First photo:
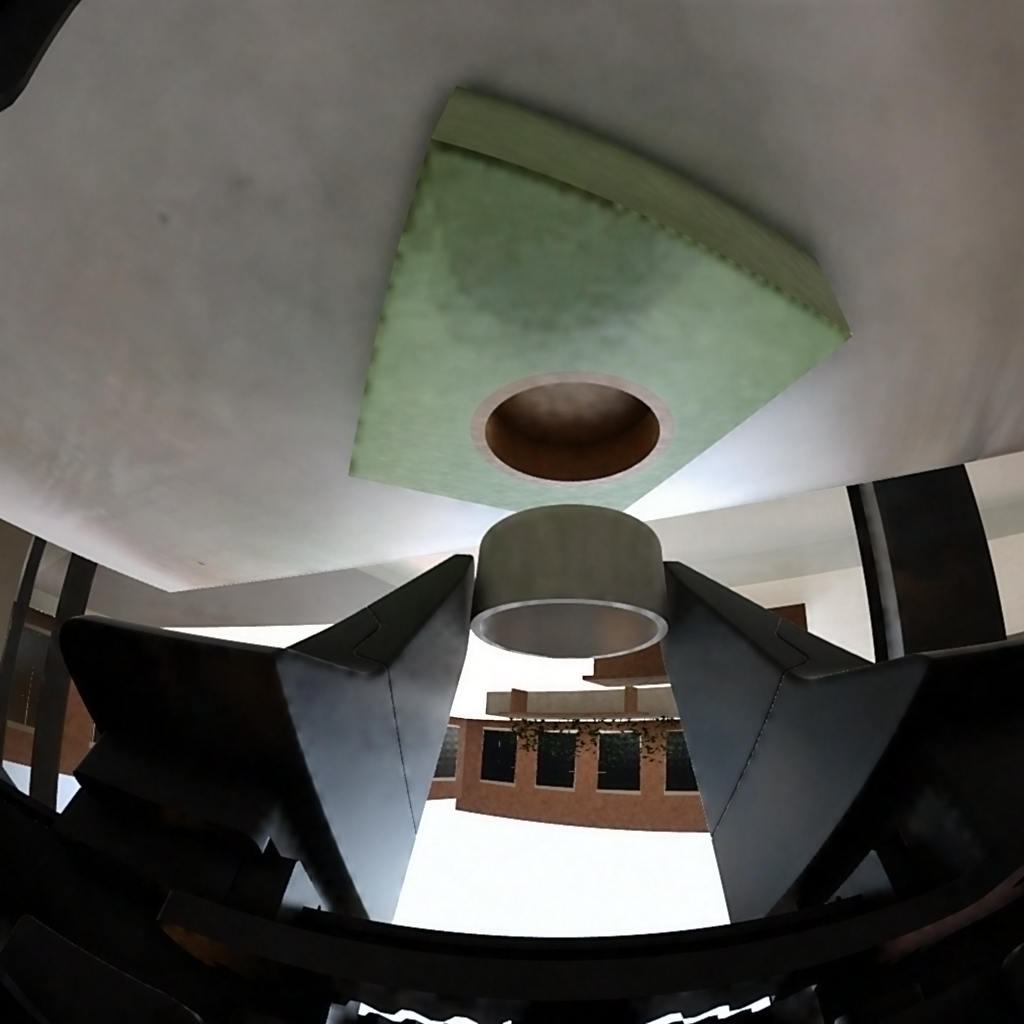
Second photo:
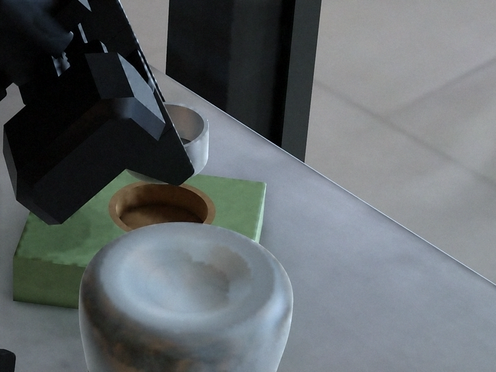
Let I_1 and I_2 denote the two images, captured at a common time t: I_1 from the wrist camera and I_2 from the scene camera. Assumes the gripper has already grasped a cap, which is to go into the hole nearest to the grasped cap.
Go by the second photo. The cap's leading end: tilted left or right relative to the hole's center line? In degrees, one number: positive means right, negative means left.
5
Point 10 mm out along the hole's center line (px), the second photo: [163, 191]
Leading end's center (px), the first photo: [571, 546]
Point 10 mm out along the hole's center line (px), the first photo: [572, 476]
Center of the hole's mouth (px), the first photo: [572, 439]
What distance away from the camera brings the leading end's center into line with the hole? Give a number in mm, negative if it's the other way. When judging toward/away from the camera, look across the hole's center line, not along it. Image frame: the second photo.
0.2
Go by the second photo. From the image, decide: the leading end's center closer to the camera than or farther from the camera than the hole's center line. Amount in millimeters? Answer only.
0.2 mm closer
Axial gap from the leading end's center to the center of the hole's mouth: 26.6 mm
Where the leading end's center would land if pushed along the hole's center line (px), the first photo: [571, 439]
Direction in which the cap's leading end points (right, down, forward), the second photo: [0.02, 0.80, 0.60]
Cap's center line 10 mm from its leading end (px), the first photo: [570, 590]
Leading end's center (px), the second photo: [165, 161]
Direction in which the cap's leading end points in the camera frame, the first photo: [0.07, -0.86, 0.50]
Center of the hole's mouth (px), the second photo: [162, 209]
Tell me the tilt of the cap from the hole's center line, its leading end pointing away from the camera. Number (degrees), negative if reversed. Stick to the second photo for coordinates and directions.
2
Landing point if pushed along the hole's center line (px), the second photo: [162, 209]
